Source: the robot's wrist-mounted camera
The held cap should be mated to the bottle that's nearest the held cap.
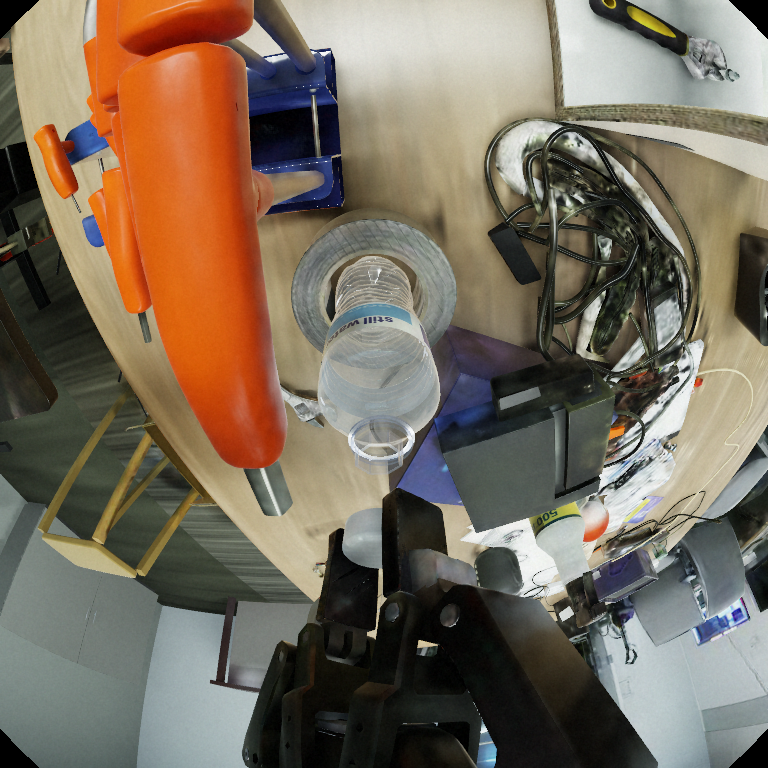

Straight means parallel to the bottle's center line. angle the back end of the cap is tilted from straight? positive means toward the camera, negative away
+2.8°

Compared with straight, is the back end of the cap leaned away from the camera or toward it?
Toward the camera

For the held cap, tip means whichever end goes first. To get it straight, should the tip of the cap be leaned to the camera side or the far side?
Lean it 2.8° to the camera side.

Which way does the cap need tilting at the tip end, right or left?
Left
